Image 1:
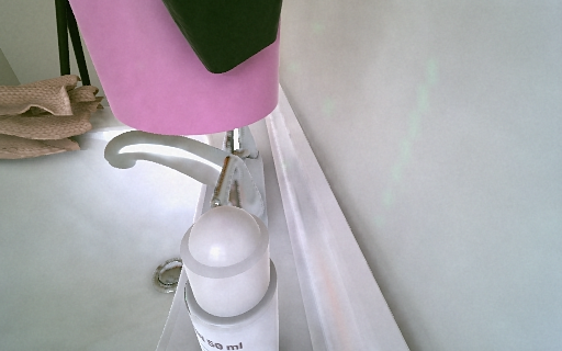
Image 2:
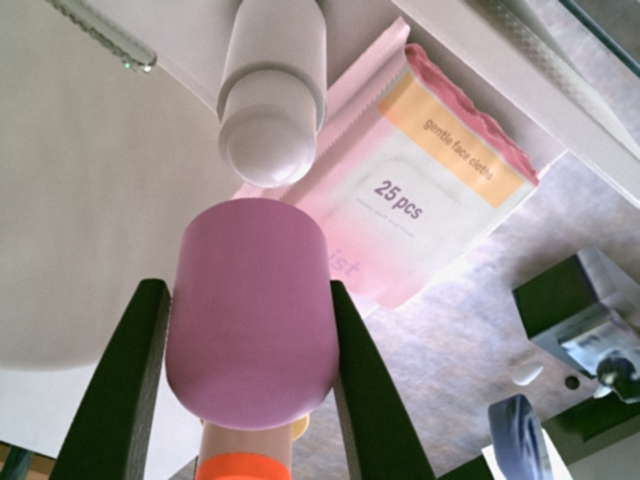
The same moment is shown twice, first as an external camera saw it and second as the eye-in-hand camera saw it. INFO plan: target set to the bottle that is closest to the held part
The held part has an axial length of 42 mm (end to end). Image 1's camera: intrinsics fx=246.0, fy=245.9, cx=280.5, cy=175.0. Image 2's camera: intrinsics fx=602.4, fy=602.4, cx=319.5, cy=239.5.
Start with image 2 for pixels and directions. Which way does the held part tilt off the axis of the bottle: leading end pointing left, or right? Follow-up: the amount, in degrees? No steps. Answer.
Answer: Left, 4°
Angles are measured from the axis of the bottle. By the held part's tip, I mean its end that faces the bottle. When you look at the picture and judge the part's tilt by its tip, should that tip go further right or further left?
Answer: The tip should go further right.
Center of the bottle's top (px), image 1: [221, 215]
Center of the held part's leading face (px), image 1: [201, 98]
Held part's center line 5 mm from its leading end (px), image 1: [197, 76]
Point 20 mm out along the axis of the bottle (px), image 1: [213, 163]
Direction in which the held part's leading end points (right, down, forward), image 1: [-0.04, 0.78, 0.62]
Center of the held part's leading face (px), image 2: [254, 255]
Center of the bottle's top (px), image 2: [265, 168]
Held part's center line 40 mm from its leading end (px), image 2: [253, 393]
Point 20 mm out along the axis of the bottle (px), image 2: [260, 210]
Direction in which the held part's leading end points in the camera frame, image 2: [-0.07, -0.67, 0.74]
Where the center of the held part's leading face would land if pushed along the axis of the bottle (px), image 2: [264, 169]
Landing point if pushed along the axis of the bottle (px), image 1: [221, 215]
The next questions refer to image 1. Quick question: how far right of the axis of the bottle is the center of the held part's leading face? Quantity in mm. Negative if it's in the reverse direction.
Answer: -0.3
